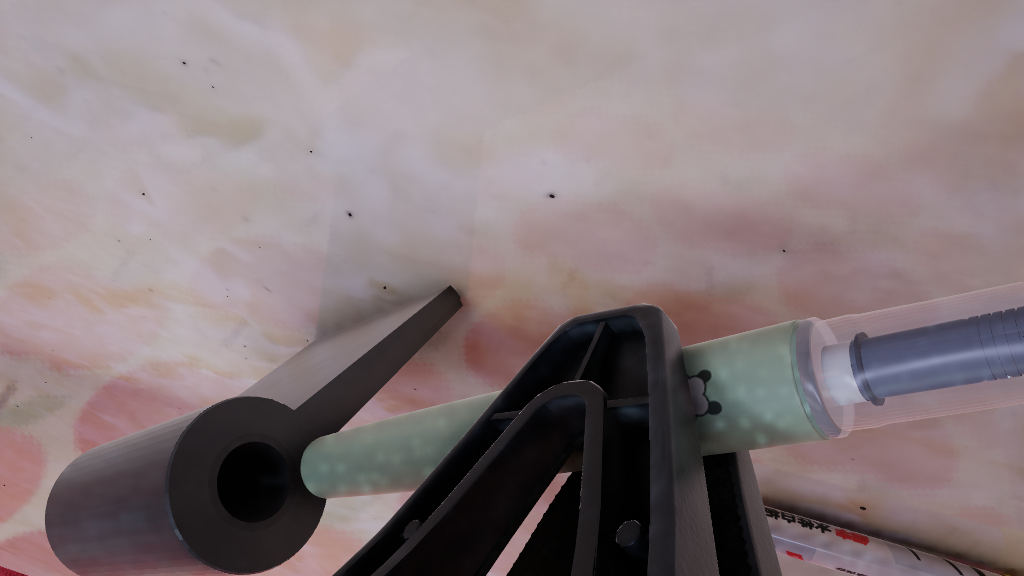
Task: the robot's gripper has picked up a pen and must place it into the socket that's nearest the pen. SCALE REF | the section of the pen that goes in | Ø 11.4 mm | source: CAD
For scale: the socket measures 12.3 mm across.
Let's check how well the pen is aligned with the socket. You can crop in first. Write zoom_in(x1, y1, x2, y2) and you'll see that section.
zoom_in(160, 266, 470, 576)
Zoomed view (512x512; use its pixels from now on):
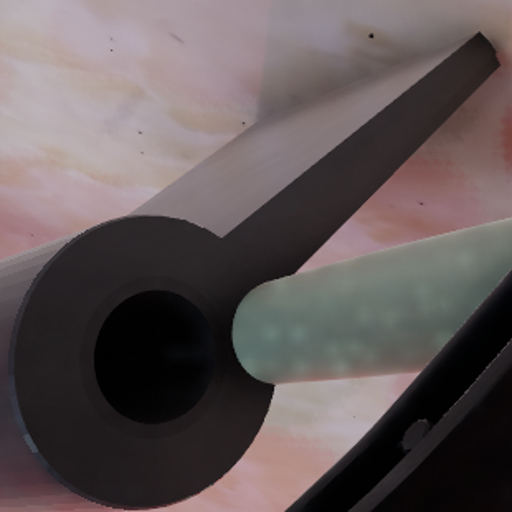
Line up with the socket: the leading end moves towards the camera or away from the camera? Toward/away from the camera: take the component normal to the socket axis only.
towards
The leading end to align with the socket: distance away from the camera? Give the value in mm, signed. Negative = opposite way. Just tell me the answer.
-9.5
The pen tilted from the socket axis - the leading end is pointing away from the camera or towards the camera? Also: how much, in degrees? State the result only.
3° towards
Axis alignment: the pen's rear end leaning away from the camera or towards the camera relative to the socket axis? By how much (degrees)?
3° away
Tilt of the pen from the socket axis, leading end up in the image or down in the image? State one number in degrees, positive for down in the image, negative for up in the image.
-1
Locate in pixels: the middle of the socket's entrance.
[156, 355]
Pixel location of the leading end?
[266, 333]
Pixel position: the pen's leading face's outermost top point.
[259, 284]
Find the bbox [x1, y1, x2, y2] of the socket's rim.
[94, 290, 215, 423]
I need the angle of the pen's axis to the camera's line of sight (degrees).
36
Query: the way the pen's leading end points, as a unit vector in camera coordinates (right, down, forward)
[-0.76, 0.26, 0.60]
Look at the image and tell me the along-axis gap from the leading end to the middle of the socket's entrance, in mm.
4.0
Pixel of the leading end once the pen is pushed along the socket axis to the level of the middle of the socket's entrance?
[244, 338]
